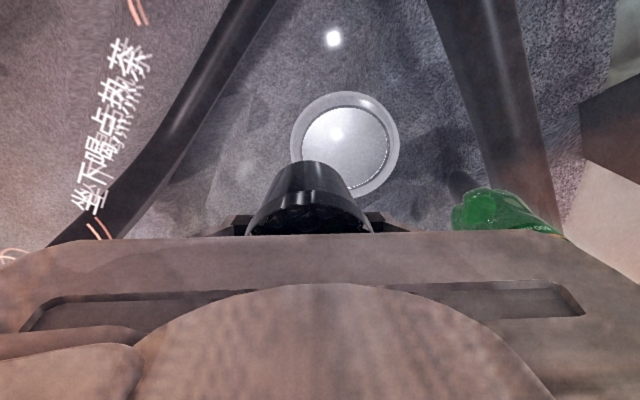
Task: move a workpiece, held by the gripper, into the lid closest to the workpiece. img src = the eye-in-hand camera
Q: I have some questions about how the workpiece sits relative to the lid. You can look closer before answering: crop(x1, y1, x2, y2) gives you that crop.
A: crop(180, 60, 450, 330)
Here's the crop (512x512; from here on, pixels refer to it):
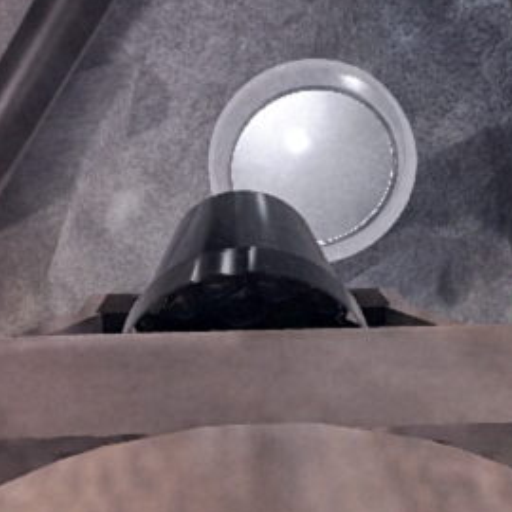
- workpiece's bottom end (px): (243, 256)
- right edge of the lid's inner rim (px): (403, 165)
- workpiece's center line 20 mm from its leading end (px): (243, 286)
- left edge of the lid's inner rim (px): (223, 186)
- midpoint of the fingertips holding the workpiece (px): (244, 311)
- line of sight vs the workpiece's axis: 28.6 degrees
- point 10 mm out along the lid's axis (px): (316, 187)
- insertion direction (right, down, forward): [-0.03, -0.51, 0.86]
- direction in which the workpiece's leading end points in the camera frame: [-0.05, -0.49, 0.87]
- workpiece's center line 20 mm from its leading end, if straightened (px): (242, 287)
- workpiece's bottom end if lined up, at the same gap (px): (314, 180)
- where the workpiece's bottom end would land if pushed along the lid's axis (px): (243, 250)
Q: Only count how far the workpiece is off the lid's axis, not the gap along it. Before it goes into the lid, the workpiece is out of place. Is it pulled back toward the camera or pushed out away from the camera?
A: Pushed out
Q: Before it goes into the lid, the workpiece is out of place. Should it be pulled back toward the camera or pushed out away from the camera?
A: Pulled back
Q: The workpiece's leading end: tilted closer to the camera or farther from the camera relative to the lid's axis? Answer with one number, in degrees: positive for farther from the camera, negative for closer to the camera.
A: 0.8
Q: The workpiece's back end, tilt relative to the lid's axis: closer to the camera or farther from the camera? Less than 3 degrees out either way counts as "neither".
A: neither
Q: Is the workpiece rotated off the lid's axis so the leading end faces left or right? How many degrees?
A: 1.1 degrees left
